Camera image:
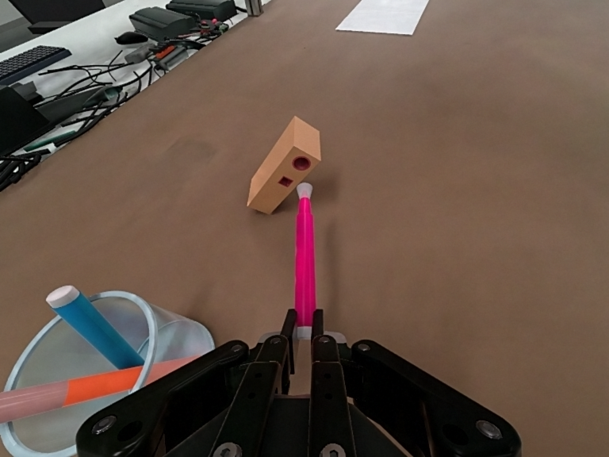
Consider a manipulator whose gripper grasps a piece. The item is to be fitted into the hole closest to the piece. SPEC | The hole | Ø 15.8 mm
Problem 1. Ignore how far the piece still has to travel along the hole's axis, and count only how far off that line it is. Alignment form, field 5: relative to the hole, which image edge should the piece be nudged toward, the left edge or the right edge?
Left edge
